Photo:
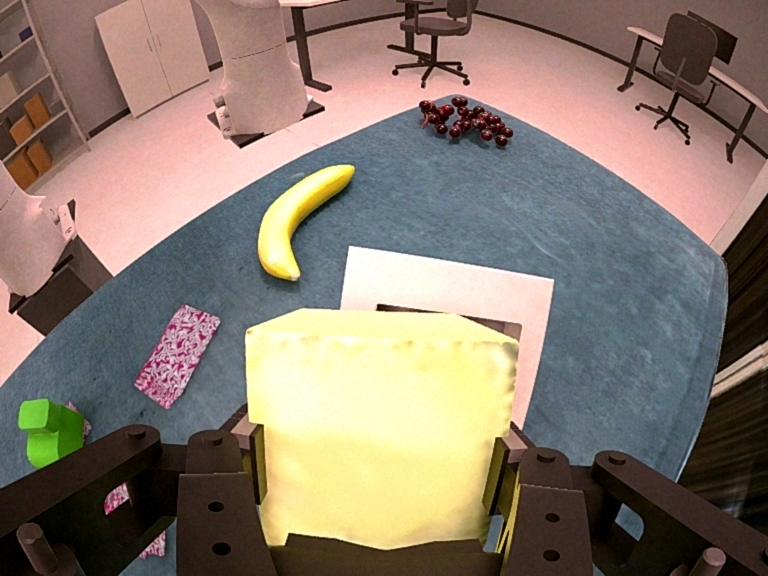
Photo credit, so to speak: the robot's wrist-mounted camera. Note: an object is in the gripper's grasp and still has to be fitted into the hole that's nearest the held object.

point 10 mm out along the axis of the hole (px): (441,393)
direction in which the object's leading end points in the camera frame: [-0.03, -0.03, 1.00]

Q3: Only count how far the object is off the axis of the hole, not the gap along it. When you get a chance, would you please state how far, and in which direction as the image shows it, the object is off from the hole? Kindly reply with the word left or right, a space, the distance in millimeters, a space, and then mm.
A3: left 29.5 mm

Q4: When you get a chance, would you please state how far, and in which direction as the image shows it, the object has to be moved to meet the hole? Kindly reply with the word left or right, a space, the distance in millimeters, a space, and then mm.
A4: right 29.5 mm
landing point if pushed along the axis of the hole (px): (376,381)

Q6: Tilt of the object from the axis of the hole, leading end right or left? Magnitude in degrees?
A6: left, 3.4°

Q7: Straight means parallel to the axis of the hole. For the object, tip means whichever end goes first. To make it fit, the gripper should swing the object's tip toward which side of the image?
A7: Right
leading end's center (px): (375,387)

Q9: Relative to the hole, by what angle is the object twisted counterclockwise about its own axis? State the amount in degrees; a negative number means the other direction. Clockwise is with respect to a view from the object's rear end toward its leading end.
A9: 6.0

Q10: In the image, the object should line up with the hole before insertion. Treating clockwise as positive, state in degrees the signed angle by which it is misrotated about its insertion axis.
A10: -6.0°

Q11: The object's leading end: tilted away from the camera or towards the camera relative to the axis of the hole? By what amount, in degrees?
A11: away, 0.9°
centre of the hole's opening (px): (438,386)

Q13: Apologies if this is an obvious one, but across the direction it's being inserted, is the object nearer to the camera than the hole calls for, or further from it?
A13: nearer

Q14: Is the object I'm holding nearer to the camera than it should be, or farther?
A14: It's nearer than it should be.
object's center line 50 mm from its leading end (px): (376,435)
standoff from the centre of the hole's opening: 8.7 mm
